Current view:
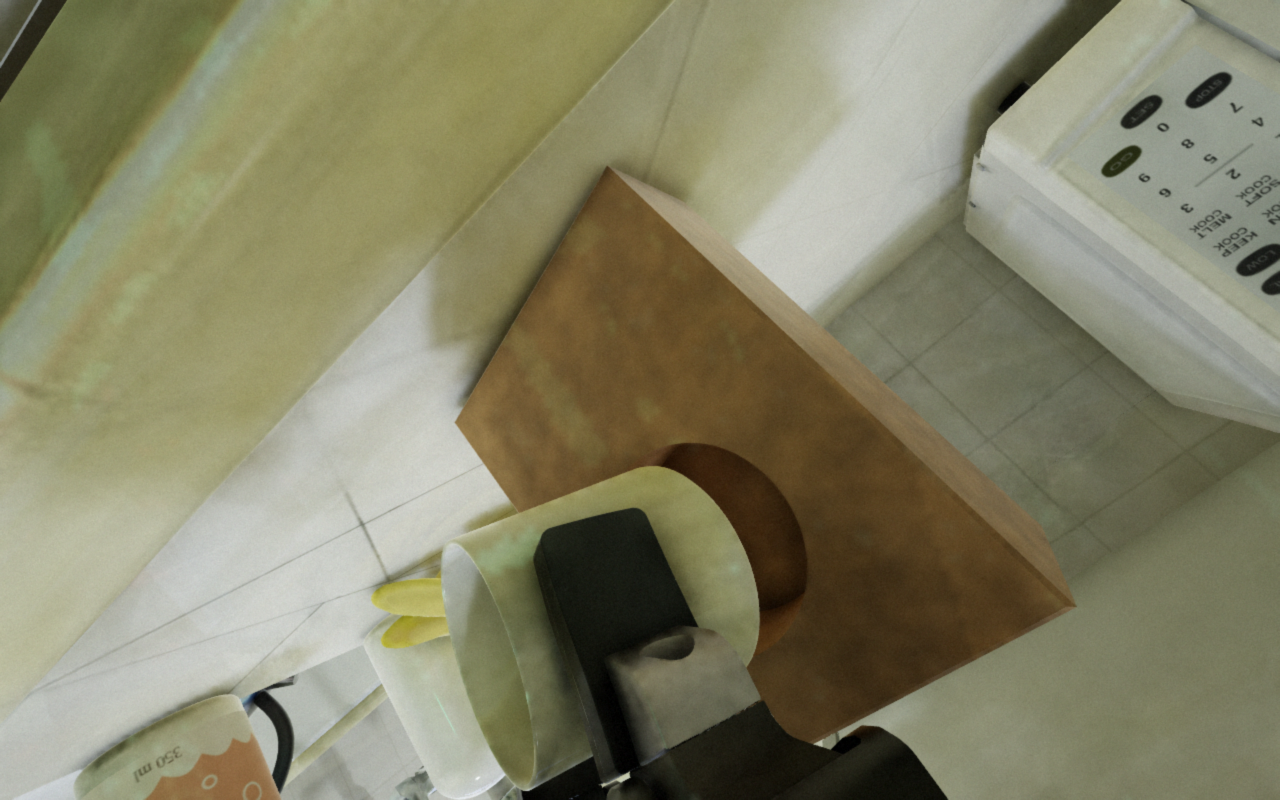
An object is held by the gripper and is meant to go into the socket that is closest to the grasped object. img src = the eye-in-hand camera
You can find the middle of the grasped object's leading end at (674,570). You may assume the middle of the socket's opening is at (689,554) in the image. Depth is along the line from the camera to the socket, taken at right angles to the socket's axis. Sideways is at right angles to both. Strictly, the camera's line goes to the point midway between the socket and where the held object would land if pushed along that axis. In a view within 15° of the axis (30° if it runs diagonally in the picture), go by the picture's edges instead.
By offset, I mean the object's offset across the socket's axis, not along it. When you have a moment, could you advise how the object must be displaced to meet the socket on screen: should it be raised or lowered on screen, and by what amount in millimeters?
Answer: Raised, 0.6 mm
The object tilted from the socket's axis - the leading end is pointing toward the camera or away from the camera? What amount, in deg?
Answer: Toward, 19 degrees
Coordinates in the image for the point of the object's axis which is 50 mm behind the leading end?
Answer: (491,665)
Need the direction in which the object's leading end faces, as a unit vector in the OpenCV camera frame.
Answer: [0.79, -0.19, 0.58]
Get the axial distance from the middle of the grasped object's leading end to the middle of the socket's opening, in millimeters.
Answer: 11.0 mm
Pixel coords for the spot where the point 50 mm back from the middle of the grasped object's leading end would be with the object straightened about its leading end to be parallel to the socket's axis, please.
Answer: (541,682)
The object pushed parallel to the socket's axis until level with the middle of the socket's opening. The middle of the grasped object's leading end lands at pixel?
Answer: (692,554)
